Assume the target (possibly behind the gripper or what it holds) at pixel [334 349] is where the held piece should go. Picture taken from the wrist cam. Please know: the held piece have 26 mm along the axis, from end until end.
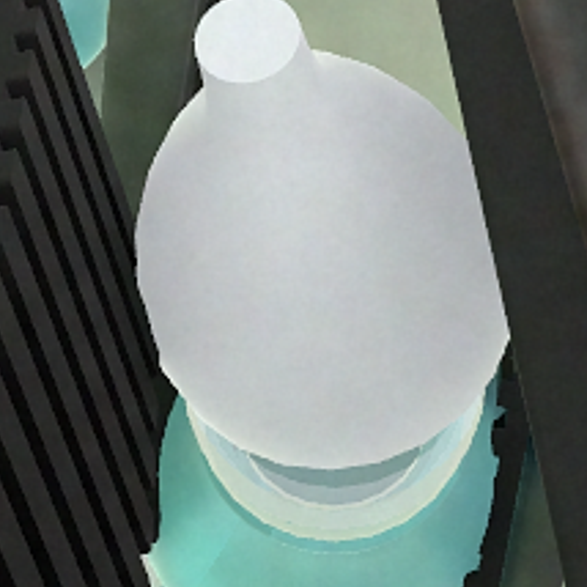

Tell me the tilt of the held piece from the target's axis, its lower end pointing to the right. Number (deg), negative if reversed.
8
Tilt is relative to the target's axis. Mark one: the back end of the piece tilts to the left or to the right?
left
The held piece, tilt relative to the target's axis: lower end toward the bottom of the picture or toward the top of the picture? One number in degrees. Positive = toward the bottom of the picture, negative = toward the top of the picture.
13
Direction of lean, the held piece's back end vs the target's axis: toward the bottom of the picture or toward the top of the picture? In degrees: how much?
up, 13 deg
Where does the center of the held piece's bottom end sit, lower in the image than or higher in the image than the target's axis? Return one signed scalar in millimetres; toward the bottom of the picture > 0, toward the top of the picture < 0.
0
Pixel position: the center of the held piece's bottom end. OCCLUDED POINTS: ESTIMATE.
[335, 298]
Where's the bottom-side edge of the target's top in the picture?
[335, 506]
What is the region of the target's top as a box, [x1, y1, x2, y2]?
[180, 200, 489, 506]
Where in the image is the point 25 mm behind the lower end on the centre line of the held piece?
[253, 48]
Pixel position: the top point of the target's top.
[333, 200]
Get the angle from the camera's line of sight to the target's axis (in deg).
11 deg
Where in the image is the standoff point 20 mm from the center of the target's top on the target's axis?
[333, 278]
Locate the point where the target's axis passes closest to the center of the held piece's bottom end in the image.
[333, 290]
